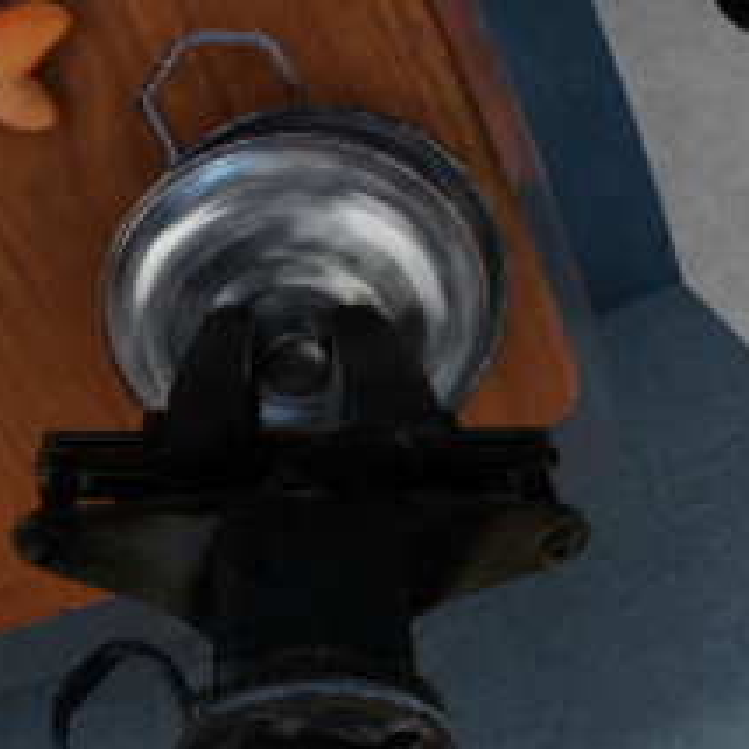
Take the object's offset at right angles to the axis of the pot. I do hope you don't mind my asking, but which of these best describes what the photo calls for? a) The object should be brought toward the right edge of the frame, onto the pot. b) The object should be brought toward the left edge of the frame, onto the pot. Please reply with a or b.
a
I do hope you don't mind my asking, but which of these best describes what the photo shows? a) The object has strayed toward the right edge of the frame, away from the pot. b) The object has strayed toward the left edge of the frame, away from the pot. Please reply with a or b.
b
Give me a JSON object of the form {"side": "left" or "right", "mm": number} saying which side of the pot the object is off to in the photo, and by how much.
{"side": "left", "mm": 5.2}
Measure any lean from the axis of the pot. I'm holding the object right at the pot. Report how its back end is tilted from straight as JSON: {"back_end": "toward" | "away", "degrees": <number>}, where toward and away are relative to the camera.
{"back_end": "away", "degrees": 8}
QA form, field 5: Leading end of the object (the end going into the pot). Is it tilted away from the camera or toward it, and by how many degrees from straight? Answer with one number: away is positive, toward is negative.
-8°
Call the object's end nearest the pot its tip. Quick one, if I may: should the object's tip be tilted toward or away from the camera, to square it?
Away
